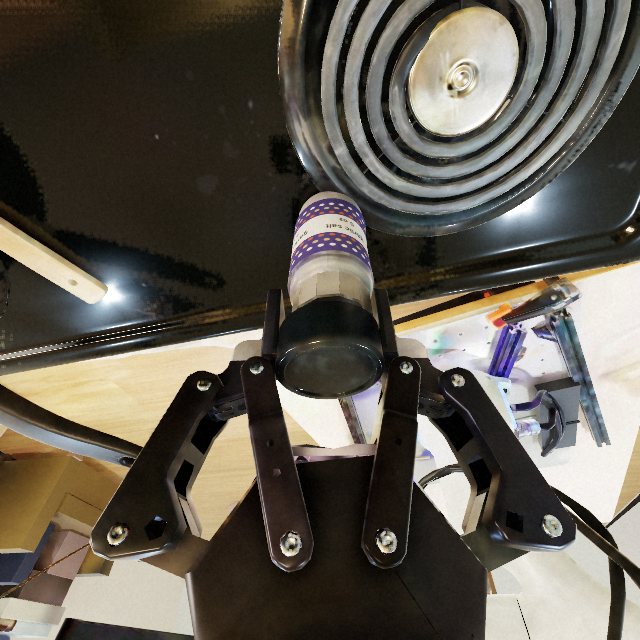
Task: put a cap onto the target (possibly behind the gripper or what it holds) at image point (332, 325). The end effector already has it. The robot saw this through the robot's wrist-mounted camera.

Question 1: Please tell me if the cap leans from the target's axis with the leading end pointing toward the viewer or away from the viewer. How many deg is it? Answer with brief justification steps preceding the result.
Leading end at (329, 334)
20 mm back along its center line: (330, 371)
If it were straight, that would be at (329, 369)
The difference has a component of 2.5 px away from the viewer
At about 1.53 px/mm, that's 2.5 / 1.53 = 1.6 mm
Its rear end leans asin(1.6 / 20) = 5° that way, so its leading end points toward the viewer
Answer: 5° toward

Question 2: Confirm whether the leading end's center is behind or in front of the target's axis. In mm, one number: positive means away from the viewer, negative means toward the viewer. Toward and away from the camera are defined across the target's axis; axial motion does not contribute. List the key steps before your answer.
Leading end at (329, 334), target at (332, 325)
Gap along the axis ≈ 7.9 mm
Pushed straight on, it lands at (329, 322)
Its miss has a component of 3.5 px toward the viewer
Scale that way ≈ 1.54 px/mm
Offset = 3.5 / 1.54 = 2.3 mm
Answer: -2.3

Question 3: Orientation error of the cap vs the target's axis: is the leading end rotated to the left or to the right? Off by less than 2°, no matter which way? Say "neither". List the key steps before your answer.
Leading end at (329, 334)
20 mm back along its center line: (330, 371)
If it were straight, that would be at (329, 369)
The difference has a component of 0.8 px to the right
At about 2.45 px/mm, that's 0.8 / 2.45 = 0.3 mm
Its rear end leans asin(0.3 / 20) = 1° that way, so its leading end points to the left
Answer: neither

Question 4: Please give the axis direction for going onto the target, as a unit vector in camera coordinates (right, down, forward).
[0.01, -0.68, 0.73]

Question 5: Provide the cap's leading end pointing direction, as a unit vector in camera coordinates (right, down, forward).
[-0.01, -0.74, 0.67]

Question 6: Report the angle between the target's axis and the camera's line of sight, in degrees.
44

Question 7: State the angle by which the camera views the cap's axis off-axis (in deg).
50

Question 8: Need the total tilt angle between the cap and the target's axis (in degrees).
5
